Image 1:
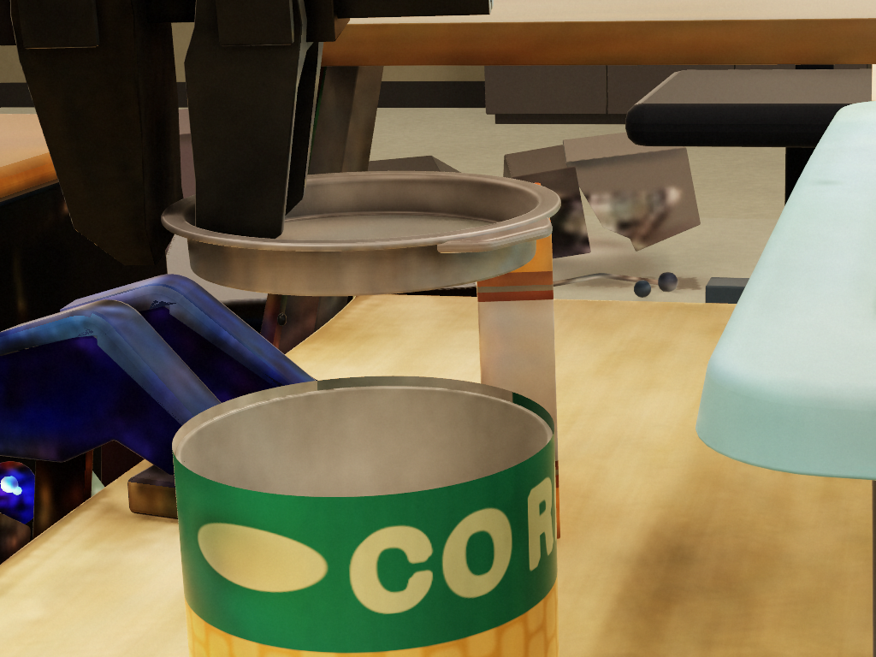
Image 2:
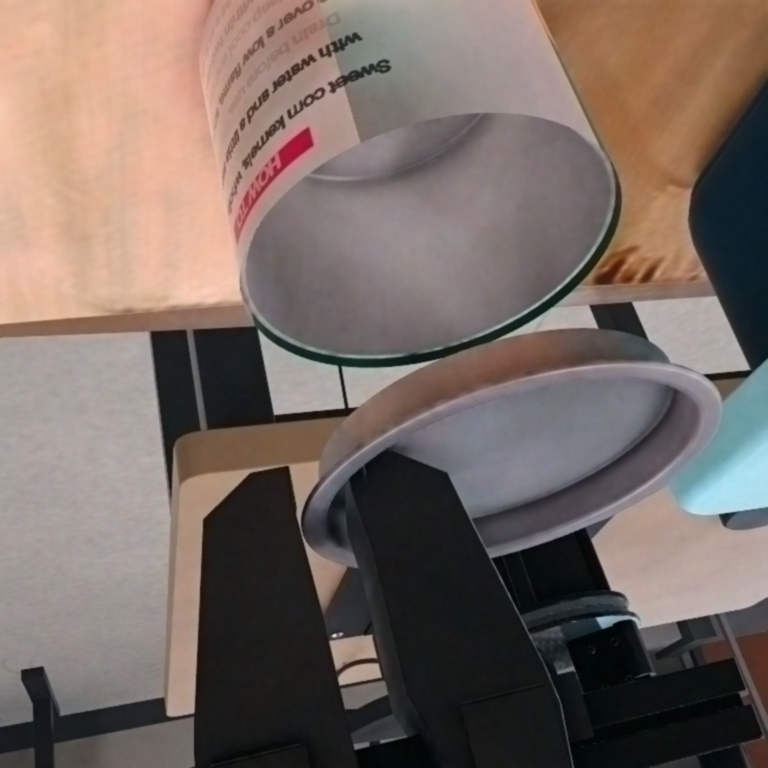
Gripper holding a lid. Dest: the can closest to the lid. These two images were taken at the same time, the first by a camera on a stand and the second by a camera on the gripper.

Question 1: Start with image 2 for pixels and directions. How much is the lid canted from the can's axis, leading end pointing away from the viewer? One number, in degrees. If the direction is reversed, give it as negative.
1

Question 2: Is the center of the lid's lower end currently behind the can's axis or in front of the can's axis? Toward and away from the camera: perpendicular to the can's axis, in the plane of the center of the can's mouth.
Behind

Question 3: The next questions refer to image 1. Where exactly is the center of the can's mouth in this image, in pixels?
[364, 440]

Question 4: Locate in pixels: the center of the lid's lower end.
[362, 256]

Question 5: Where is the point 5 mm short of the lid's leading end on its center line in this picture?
[361, 226]

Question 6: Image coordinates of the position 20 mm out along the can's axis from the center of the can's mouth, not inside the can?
[358, 328]

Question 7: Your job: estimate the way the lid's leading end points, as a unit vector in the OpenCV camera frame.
[0.03, 0.97, 0.25]

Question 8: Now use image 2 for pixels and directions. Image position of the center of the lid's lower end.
[494, 435]

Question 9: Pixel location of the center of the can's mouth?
[430, 253]

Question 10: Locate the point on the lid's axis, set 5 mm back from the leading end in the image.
[503, 463]

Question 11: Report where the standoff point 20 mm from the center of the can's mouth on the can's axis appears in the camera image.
[462, 351]

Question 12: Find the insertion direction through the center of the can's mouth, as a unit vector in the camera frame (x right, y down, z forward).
[-0.22, -0.85, 0.48]

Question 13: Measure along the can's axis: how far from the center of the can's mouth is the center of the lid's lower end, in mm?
33.3 mm

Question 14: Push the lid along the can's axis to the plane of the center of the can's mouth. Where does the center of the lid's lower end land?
[439, 267]

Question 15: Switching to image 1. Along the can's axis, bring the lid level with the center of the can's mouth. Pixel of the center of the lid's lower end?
[372, 449]
